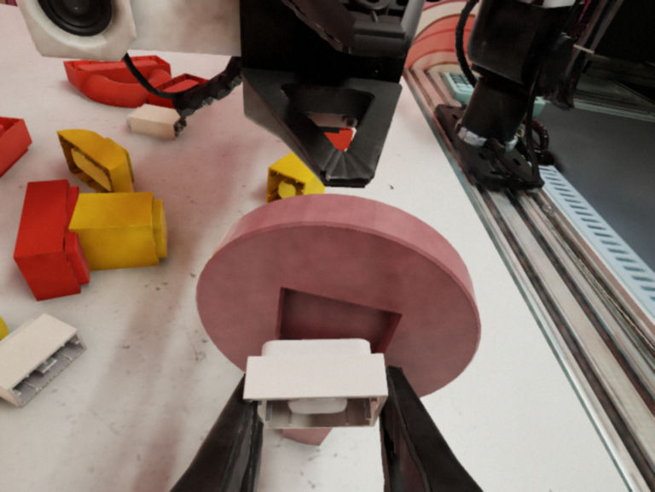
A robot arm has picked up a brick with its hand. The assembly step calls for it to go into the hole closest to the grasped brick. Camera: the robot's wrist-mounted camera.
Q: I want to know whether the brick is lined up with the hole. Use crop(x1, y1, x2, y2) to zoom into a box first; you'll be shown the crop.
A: crop(220, 200, 460, 440)
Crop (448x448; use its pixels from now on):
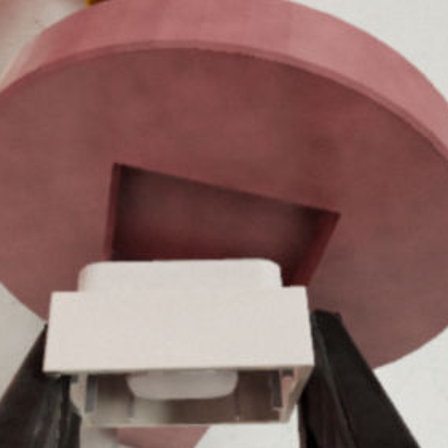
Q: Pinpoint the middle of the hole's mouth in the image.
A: (207, 255)
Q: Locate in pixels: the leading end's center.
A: (182, 296)
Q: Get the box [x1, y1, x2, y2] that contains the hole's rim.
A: [98, 162, 342, 332]
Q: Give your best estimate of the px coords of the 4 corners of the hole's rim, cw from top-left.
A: (112, 162), (342, 213), (285, 332), (98, 290)
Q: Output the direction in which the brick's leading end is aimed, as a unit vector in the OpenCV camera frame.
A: [-0.02, -0.79, 0.61]
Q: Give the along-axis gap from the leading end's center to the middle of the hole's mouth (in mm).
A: 8 mm
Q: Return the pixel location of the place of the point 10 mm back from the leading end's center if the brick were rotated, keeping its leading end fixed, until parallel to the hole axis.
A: (169, 360)
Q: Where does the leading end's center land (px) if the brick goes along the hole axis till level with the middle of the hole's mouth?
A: (190, 253)
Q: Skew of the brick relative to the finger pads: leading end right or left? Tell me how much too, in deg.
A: 0.0°
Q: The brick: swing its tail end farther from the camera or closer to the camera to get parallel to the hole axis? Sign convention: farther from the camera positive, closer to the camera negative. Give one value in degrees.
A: -11.8
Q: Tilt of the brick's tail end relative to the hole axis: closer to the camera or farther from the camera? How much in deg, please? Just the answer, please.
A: Farther, 11.8°
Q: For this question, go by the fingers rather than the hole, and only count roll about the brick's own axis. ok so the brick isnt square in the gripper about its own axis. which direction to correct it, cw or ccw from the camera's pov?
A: cw
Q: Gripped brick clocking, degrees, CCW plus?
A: +1.7°
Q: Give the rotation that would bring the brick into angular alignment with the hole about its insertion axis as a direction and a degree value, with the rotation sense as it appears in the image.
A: clockwise 8.6 deg
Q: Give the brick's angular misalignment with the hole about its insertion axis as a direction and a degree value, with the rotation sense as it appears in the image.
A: anticlockwise 8.6 deg
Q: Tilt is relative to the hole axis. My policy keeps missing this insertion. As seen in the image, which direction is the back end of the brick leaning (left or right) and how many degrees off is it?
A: Right, 11.0 degrees
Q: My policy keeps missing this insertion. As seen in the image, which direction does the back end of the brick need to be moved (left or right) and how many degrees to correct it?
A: Left, 11.0 degrees
